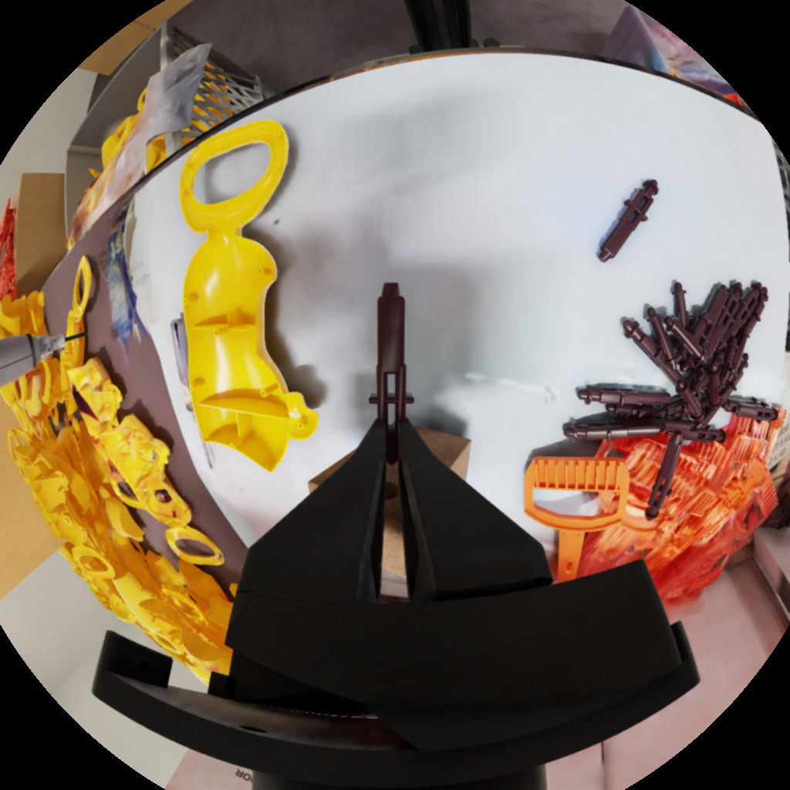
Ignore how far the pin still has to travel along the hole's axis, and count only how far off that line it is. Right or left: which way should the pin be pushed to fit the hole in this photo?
It should be pushed to the left.

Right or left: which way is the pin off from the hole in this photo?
It's off to the right.

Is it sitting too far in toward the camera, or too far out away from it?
Too far in toward the camera

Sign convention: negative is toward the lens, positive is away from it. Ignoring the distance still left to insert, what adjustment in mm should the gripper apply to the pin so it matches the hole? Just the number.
2.8
